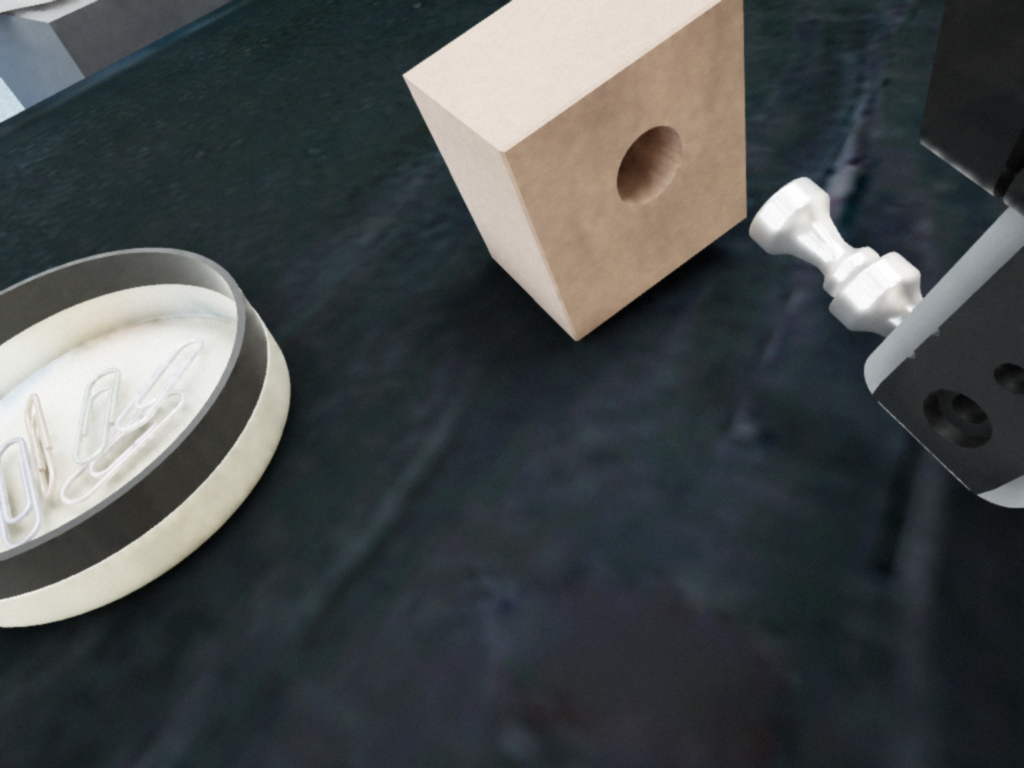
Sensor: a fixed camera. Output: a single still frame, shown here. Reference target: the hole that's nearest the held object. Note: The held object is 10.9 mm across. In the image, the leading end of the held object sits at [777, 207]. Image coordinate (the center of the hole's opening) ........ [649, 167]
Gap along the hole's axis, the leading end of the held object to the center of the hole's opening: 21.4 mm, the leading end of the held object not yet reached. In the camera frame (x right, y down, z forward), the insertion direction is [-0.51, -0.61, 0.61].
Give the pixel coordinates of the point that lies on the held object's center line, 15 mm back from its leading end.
[854, 275]
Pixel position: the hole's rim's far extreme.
[672, 180]
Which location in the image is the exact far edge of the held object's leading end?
[788, 213]
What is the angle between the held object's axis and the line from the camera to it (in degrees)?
70.0
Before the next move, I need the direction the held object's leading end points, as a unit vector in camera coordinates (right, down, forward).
[-0.53, -0.74, 0.40]
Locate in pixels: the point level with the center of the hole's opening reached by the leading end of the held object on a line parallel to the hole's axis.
[681, 152]
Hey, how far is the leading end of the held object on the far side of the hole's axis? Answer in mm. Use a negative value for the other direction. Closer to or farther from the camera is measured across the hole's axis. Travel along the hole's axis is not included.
+4.9
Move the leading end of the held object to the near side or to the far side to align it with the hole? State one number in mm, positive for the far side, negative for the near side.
-4.9
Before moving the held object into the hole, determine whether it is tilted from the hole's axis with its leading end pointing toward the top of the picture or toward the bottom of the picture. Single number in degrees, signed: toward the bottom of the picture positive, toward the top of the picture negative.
-9.9
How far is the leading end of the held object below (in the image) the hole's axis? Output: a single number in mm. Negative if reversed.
-4.5
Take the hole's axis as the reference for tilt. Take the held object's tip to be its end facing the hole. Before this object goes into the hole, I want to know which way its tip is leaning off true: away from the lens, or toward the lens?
Toward the lens
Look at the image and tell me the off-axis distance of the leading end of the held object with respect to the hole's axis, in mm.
6.6
